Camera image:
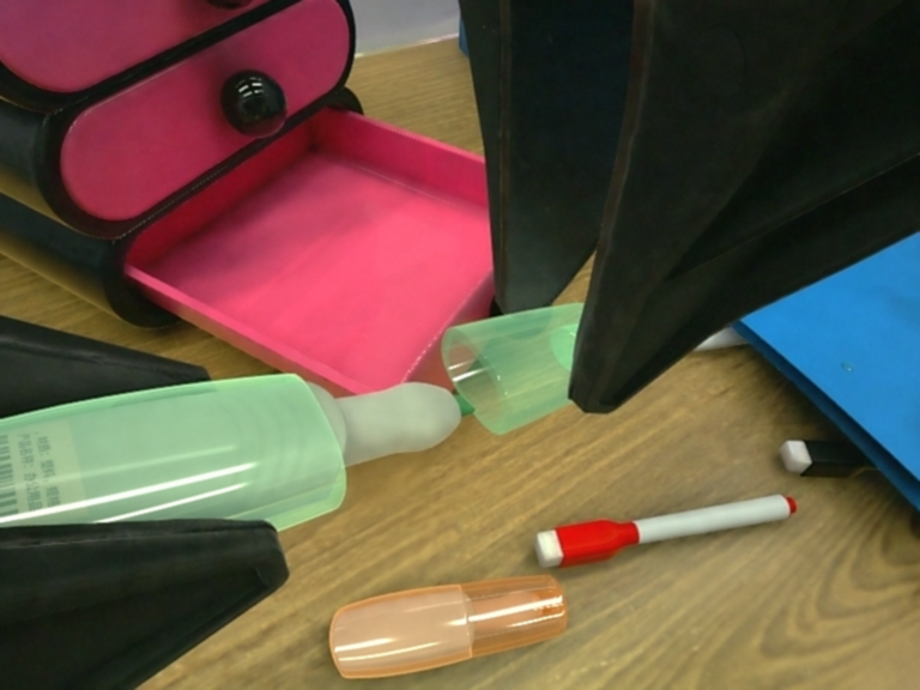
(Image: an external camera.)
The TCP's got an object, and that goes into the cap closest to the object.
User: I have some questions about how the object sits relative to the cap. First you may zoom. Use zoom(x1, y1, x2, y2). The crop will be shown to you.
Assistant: zoom(310, 230, 570, 490)
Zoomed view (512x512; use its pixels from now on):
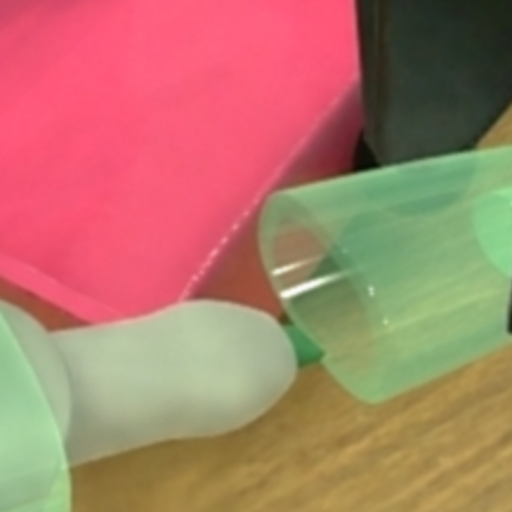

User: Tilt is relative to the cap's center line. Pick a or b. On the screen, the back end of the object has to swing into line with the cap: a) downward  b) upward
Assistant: a

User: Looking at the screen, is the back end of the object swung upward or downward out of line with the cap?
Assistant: upward

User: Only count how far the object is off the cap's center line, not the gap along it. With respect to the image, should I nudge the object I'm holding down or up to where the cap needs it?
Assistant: up

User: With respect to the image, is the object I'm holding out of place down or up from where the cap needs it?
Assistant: down

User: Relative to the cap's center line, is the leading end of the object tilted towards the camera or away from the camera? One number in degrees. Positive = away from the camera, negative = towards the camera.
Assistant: 9
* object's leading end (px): (314, 342)
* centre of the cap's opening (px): (321, 295)
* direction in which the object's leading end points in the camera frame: [0.78, -0.11, 0.61]
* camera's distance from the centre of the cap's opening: 12.0 cm
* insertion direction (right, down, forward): [0.84, -0.24, 0.49]
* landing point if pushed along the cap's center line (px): (330, 337)
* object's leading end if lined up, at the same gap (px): (305, 300)
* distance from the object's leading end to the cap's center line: 4.4 mm
